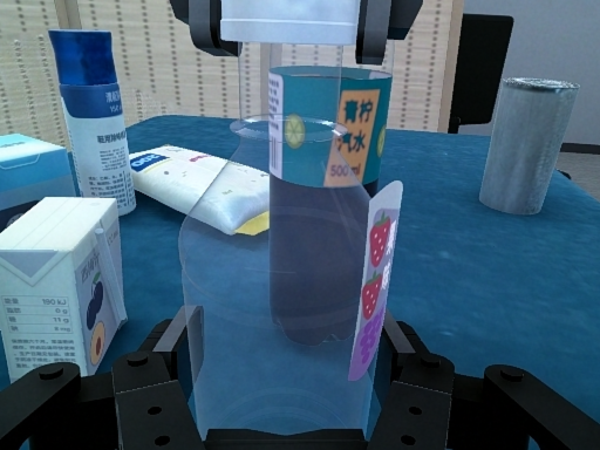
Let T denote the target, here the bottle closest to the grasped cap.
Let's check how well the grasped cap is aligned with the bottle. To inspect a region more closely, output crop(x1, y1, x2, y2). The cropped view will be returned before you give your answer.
crop(190, 0, 400, 210)
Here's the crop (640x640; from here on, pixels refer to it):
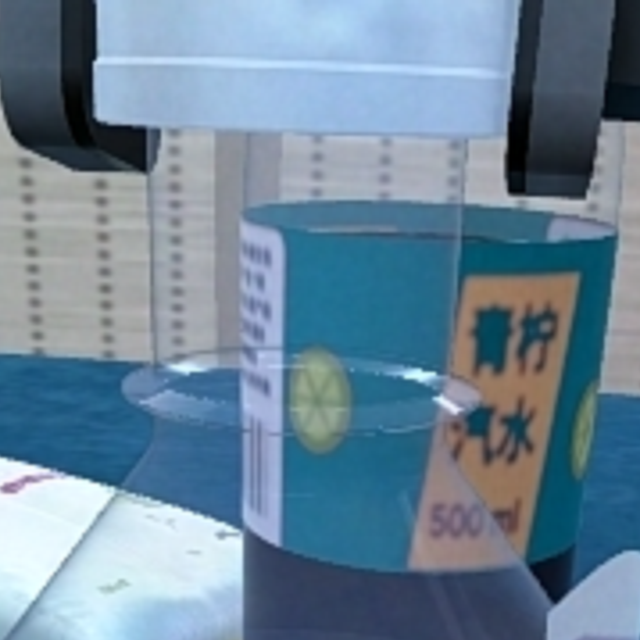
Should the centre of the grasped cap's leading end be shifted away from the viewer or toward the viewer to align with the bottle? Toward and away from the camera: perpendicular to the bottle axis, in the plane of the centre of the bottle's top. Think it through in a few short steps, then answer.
Lower end at (307, 128), bottle at (303, 373)
Gap along the axis ≈ 18.8 mm
Pushed straight on, it lands at (301, 366)
Its miss has a component of 6.1 px away from the viewer
Scale that way ≈ 2.47 px/mm
Offset = 6.1 / 2.47 = 2.5 mm
=> Toward
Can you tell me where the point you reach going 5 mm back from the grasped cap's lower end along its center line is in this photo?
(309, 58)
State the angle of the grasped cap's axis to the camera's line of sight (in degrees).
89
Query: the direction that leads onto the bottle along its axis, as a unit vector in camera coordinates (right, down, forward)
[-0.04, 0.90, 0.43]
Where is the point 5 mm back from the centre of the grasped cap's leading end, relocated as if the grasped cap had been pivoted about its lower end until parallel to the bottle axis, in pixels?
(309, 58)
